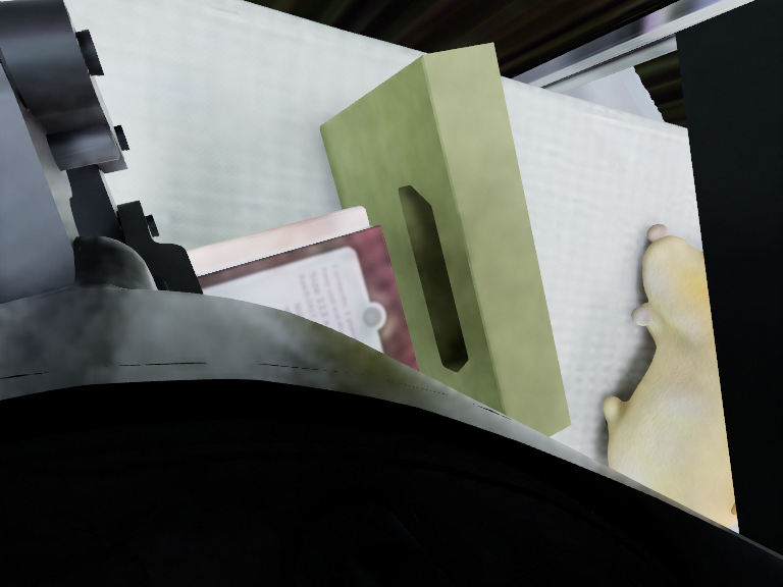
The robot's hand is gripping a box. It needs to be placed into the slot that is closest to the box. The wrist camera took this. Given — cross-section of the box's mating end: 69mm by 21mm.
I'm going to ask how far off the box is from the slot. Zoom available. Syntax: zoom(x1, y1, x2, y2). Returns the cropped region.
zoom(190, 90, 570, 470)
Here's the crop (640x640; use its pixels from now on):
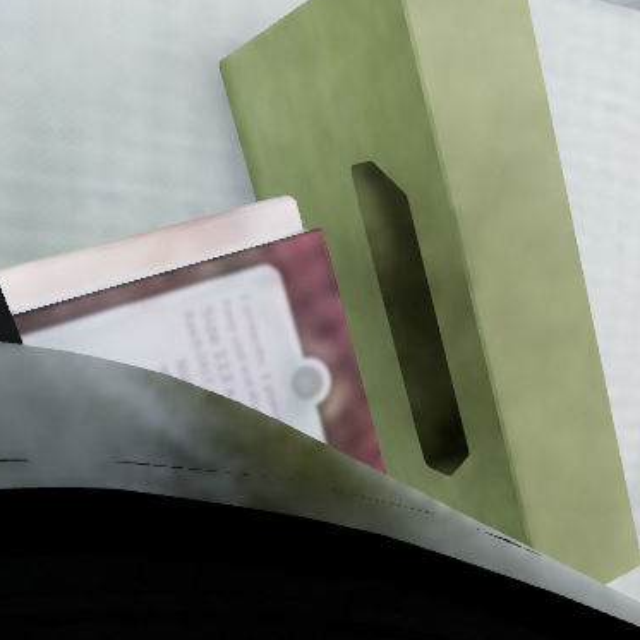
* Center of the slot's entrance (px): (412, 324)
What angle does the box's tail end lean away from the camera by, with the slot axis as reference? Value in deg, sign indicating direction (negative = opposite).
-0.6
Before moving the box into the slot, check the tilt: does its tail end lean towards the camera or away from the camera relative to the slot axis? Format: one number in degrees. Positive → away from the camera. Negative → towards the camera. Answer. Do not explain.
-0.6
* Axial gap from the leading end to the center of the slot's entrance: 17 mm
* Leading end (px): (337, 356)
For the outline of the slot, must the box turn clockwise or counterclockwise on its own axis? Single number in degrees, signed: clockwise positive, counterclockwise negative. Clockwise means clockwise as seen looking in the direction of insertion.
0.2
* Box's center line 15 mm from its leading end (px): (271, 380)
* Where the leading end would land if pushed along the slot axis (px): (407, 331)
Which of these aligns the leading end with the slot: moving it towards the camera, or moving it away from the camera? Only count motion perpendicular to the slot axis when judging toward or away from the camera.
Towards
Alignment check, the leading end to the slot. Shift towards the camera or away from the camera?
Towards
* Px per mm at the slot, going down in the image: 4.8
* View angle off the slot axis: 63.7°
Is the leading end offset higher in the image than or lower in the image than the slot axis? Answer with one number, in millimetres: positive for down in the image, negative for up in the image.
1
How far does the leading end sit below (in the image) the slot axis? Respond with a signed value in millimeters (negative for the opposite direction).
1
